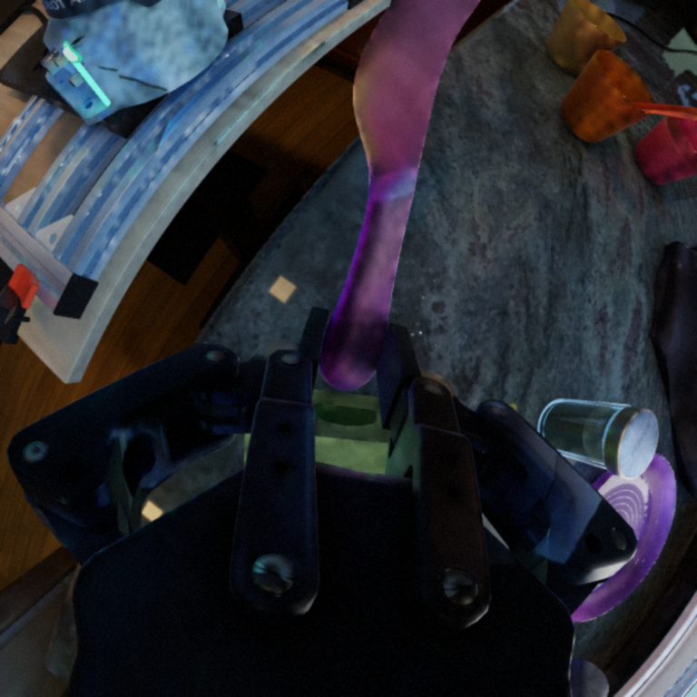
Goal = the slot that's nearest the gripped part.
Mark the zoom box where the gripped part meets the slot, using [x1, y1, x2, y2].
[160, 140, 530, 510]
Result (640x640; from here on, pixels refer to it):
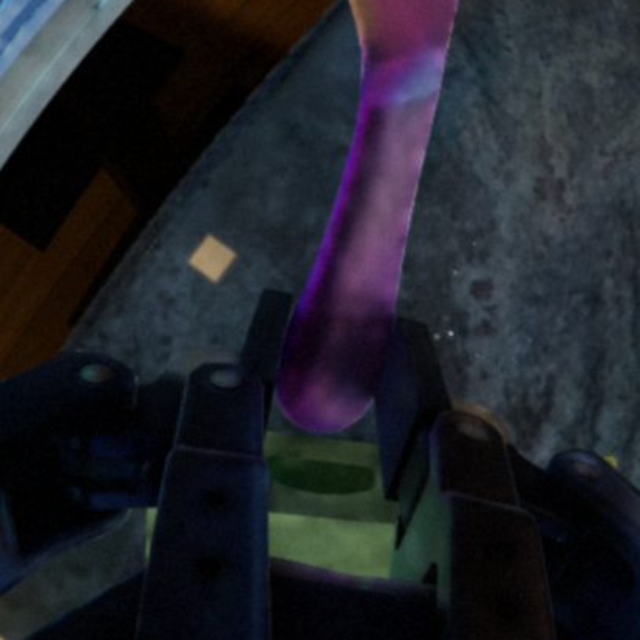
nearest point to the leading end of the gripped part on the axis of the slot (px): [336, 424]
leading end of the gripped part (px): [318, 423]
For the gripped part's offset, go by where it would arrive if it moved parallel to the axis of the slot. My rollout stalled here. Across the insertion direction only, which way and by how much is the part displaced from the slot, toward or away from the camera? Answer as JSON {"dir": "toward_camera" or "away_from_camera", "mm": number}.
{"dir": "toward_camera", "mm": 1.6}
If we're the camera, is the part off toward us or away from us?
toward us
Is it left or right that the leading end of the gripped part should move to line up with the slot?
right
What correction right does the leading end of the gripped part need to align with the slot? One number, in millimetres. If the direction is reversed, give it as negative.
4.2
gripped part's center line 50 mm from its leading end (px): [363, 239]
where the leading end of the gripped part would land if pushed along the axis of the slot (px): [305, 476]
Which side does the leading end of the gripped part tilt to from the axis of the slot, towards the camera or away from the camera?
away
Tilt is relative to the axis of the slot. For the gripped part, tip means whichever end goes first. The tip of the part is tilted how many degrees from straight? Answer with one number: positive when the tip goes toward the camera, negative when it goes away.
-10°
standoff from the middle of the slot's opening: 17.0 mm
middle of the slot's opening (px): [322, 476]
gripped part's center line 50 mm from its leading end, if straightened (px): [367, 224]
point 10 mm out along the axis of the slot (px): [330, 446]
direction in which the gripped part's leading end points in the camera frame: [-0.18, 0.77, 0.62]
